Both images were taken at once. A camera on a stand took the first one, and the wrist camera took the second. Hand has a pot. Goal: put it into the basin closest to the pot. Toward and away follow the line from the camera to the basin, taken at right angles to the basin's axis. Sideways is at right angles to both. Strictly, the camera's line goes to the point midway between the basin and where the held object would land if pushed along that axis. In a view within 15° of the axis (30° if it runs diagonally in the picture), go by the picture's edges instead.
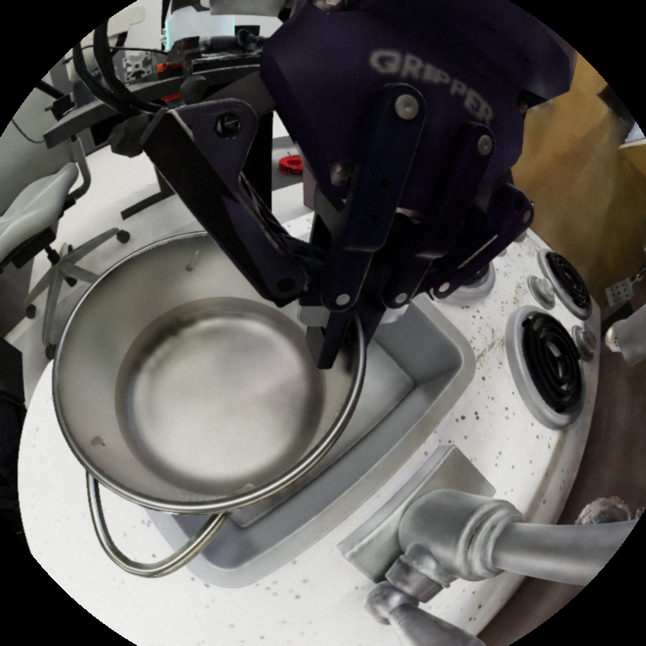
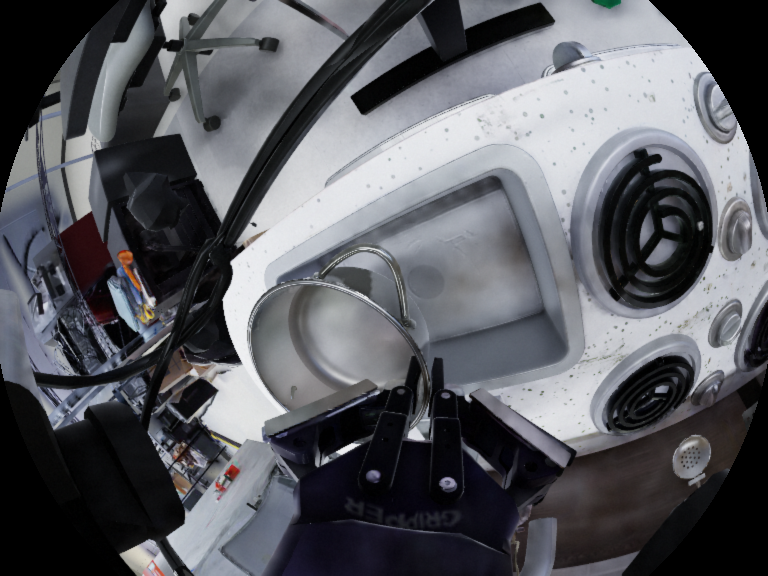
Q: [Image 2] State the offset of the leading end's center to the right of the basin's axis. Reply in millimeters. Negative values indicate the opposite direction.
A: -31.5
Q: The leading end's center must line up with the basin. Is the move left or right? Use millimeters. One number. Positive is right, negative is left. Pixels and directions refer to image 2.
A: 31.5
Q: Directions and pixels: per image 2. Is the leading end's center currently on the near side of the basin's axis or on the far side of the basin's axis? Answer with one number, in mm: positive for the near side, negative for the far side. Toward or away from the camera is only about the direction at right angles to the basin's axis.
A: -28.0
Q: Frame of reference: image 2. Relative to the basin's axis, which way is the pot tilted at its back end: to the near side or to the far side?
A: Near side
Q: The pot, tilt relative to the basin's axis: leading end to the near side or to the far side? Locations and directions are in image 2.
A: Far side
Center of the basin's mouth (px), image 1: (285, 369)
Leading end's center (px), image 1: (218, 390)
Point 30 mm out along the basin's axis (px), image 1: (285, 349)
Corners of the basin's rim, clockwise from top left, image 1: (101, 364), (335, 232), (468, 357), (219, 577)
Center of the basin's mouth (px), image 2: (411, 321)
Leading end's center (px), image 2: (359, 333)
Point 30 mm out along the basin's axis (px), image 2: (400, 344)
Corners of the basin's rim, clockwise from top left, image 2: (269, 281), (514, 159), (571, 360), (354, 400)
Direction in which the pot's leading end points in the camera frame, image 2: [0.26, -0.33, 0.91]
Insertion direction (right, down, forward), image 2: [0.32, -0.46, 0.83]
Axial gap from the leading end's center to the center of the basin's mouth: 11.9 mm
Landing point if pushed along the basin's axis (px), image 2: (364, 325)
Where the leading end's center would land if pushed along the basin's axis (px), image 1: (223, 396)
